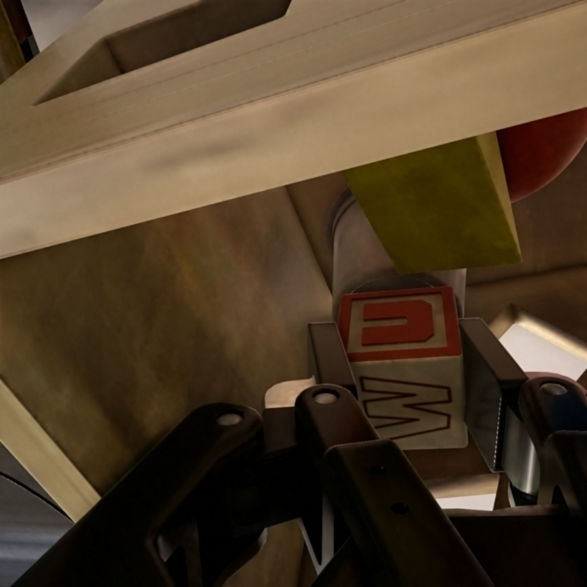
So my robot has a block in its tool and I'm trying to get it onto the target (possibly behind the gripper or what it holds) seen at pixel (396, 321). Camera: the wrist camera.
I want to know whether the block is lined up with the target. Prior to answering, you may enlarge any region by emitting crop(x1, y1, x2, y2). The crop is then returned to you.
crop(250, 190, 550, 490)
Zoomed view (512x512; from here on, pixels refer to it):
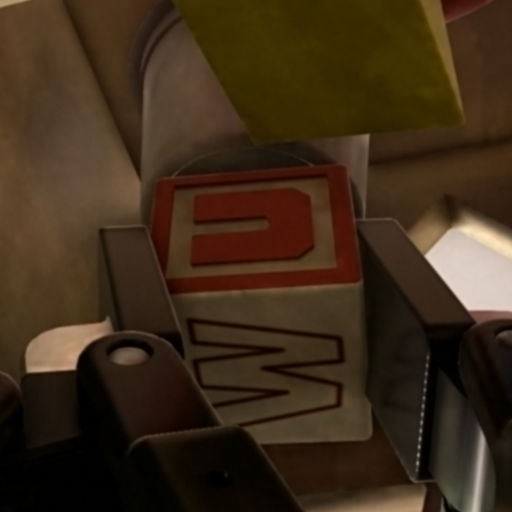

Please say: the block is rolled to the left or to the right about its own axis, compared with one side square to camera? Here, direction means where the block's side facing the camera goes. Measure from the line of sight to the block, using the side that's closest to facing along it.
Left

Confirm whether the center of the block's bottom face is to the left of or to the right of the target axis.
Right

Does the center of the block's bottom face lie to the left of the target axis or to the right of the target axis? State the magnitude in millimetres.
1.5 mm right

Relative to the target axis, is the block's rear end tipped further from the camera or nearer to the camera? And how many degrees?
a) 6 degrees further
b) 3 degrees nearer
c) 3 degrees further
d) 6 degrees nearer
d

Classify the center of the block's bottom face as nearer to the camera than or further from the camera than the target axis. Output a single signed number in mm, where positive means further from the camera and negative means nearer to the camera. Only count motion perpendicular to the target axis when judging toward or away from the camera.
-0.3
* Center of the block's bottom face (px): [258, 245]
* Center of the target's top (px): [250, 224]
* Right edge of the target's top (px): [365, 229]
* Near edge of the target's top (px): [253, 133]
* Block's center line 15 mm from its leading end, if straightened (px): [256, 311]
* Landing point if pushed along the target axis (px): [259, 223]
